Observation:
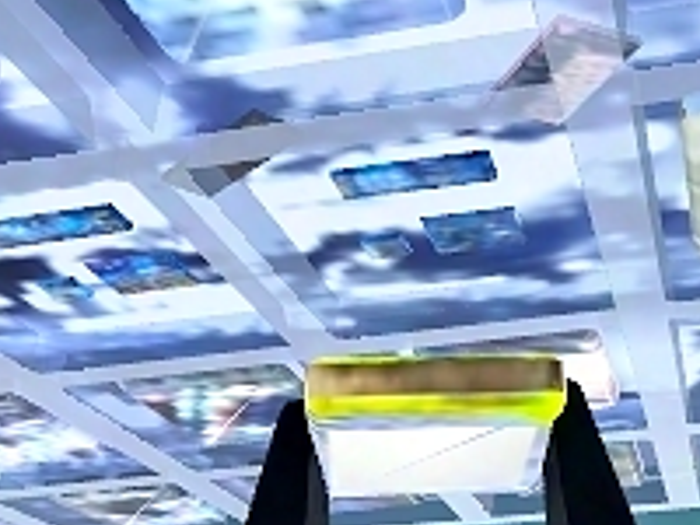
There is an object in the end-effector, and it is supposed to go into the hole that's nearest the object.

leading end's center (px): (431, 408)
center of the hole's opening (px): (428, 248)
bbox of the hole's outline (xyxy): [183, 115, 616, 340]
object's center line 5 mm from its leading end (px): (433, 451)
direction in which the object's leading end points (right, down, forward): [-0.05, -0.93, 0.37]
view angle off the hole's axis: 64°
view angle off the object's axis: 70°
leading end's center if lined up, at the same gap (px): (432, 383)
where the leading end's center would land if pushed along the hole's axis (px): (428, 280)

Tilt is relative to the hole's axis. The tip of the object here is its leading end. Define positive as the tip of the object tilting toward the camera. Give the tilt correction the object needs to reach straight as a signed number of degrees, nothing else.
2

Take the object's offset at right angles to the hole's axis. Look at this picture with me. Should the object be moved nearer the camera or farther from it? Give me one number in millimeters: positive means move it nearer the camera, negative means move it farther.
+8.4 mm

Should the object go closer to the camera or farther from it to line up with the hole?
Closer

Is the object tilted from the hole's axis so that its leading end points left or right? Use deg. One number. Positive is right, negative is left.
-1

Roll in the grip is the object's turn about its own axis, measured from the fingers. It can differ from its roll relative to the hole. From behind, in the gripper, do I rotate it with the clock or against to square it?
against

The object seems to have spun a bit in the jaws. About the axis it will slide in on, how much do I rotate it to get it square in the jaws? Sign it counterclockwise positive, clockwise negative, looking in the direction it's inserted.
3°

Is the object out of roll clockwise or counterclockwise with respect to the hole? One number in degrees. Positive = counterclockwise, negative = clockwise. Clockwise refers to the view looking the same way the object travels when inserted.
-15

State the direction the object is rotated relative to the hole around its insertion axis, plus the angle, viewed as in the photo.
clockwise, 15°
